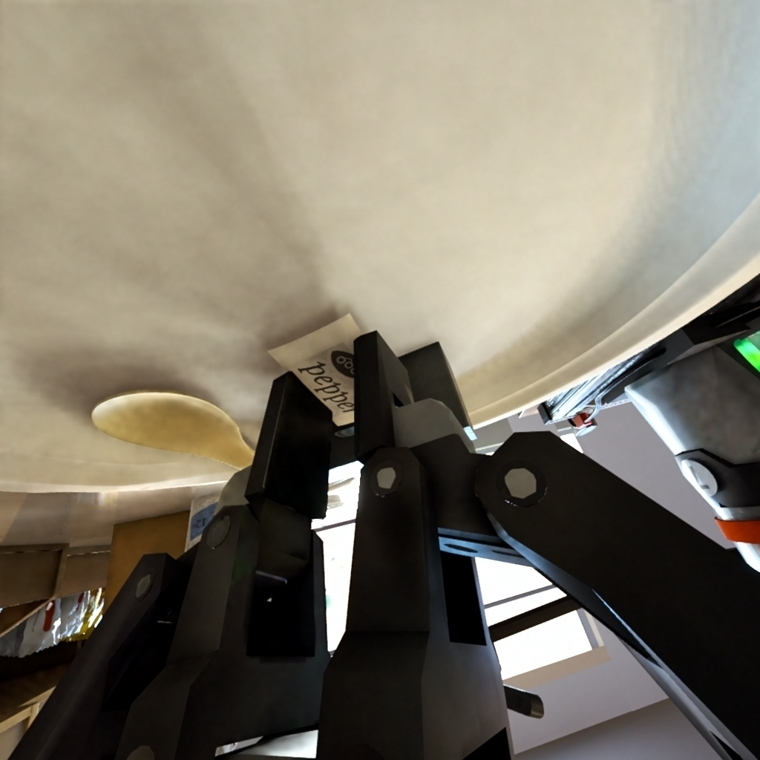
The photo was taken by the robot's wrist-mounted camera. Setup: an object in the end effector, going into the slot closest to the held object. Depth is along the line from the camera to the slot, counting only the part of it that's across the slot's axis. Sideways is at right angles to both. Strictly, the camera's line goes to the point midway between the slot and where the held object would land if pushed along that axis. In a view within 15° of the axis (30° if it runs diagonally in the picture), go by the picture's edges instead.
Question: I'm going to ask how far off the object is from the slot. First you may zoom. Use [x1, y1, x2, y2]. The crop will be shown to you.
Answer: [280, 300, 500, 520]
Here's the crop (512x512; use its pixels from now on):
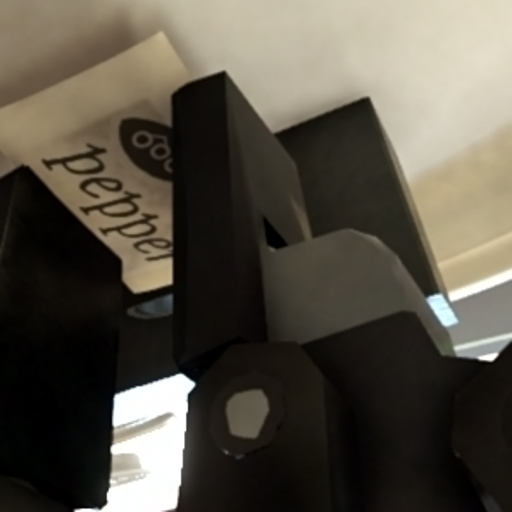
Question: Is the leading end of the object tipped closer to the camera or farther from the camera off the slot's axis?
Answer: Closer
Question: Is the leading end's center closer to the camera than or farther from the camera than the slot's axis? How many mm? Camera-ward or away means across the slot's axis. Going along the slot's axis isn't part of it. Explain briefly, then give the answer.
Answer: Leading end at (211,268), slot at (209,290)
Gap along the axis ≈ 8.1 mm
Pushed straight in, it lands at (231,279)
Its miss has a component of 14.8 px closer to the camera
Scale that way ≈ 5.65 px/mm
Offset = 14.8 / 5.65 = 2.6 mm
=> 2.6 mm closer
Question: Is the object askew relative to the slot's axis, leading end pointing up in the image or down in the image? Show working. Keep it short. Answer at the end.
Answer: Leading end at (211,268)
30 mm back along its center line: (99,128)
If it were straight, that would be at (103,210)
The difference has a component of 75.3 px up in the image
At about 8.56 px/mm, that's 75.3 / 8.56 = 8.8 mm
Its back end leans asin(8.8 / 30) = 17° that way, so its leading end points down in the image
=> Down
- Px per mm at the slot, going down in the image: 6.3
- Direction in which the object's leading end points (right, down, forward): [0.44, 0.64, 0.63]
